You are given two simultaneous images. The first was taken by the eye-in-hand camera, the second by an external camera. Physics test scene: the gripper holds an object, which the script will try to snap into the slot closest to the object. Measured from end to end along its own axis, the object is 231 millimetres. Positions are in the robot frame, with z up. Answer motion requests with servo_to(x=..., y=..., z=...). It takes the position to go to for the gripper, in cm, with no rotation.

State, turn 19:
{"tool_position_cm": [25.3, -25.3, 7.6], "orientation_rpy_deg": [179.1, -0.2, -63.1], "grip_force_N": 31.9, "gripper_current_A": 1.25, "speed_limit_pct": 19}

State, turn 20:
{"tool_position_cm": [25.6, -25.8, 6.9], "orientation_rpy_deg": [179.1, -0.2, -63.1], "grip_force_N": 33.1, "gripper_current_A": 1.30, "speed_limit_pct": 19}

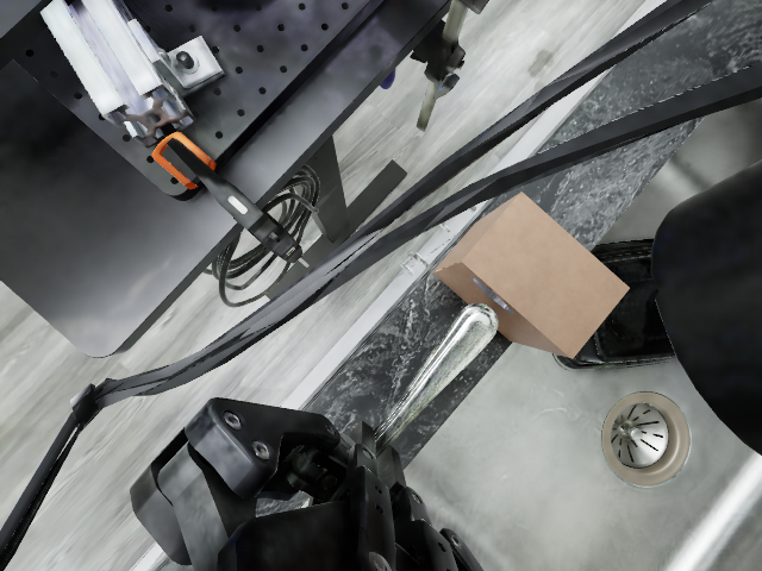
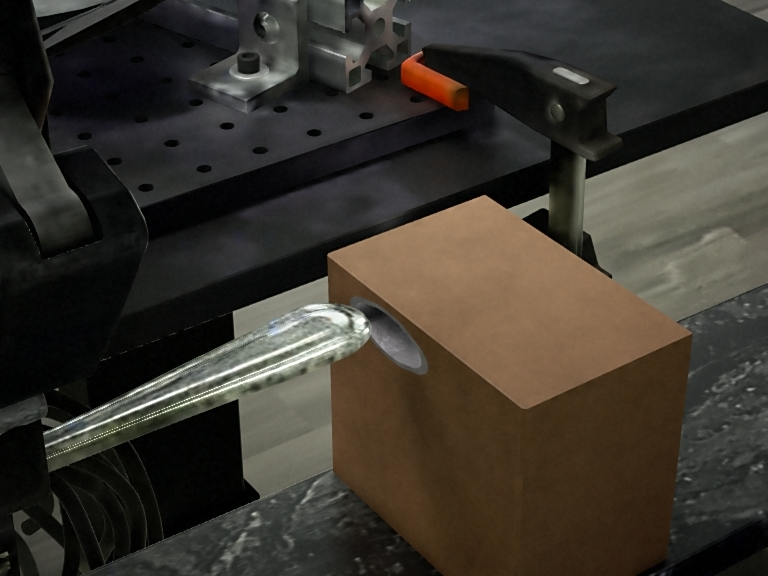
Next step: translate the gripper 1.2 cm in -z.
servo_to(x=25.6, y=-25.8, z=5.7)

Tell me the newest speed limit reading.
19%
